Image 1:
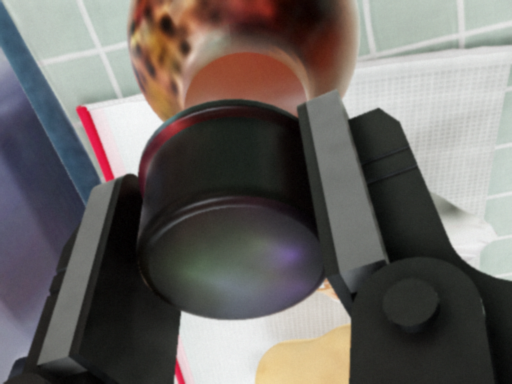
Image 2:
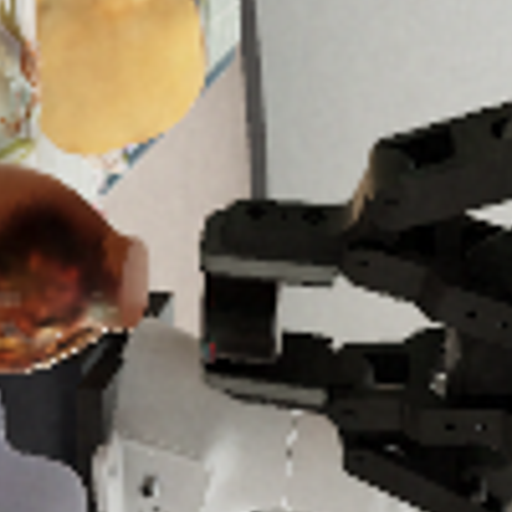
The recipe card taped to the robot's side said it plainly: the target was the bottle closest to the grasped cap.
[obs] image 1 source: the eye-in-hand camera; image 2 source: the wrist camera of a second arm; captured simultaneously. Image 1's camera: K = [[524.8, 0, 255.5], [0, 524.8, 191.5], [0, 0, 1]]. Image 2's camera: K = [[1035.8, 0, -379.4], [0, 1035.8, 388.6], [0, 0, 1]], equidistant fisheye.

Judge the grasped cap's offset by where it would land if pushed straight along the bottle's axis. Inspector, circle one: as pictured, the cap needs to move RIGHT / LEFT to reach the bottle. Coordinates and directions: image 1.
Right

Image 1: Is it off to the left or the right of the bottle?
left

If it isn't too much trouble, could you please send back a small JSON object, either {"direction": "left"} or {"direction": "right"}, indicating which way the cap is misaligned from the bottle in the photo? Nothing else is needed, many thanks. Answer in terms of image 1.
{"direction": "left"}

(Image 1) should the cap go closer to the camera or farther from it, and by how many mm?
closer to the camera, 1.8 mm

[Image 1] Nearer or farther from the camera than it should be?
farther

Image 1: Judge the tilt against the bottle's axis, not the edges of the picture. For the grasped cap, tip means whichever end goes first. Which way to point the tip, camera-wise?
Away from the camera.

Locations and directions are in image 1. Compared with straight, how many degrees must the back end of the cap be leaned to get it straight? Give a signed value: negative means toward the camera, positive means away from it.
-7°

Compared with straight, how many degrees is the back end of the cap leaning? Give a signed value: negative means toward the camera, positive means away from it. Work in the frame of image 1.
+7°

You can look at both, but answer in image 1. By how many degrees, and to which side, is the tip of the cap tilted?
2° to the left
